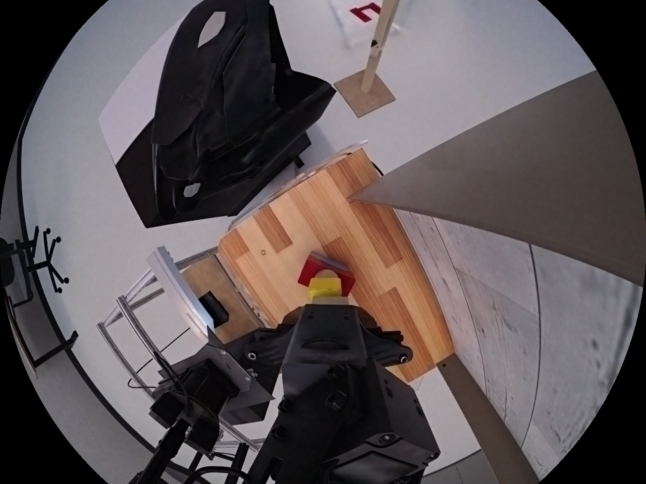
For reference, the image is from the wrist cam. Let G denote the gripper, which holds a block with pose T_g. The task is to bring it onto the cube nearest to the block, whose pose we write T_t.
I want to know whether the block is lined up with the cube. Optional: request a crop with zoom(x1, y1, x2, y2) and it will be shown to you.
zoom(280, 250, 380, 350)
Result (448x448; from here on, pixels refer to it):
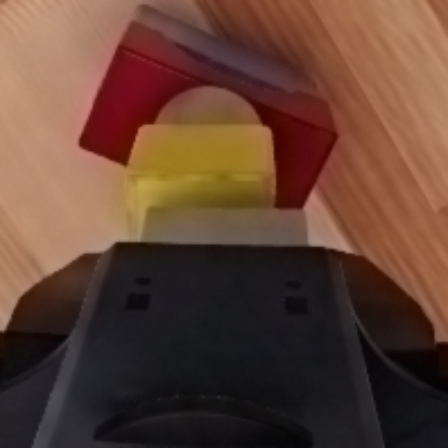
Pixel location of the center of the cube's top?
(199, 245)
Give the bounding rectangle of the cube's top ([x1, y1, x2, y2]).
[126, 173, 273, 312]
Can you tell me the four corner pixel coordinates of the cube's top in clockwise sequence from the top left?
(126, 173), (273, 177), (268, 312), (128, 308)
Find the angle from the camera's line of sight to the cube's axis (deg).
26
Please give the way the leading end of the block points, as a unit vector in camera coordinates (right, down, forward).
[0.05, -0.36, 0.93]
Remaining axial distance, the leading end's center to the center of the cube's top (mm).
3 mm
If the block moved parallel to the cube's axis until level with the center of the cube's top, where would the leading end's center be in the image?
(225, 261)
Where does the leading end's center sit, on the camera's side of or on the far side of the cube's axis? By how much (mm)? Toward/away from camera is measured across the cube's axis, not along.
3 mm to the far side
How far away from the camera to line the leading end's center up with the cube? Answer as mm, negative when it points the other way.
-3
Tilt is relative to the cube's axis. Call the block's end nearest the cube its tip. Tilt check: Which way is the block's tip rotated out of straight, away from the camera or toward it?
The tip is rotated 11° toward the camera.
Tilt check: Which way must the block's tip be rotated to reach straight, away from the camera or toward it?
The tip must be rotated 11° away from the camera.
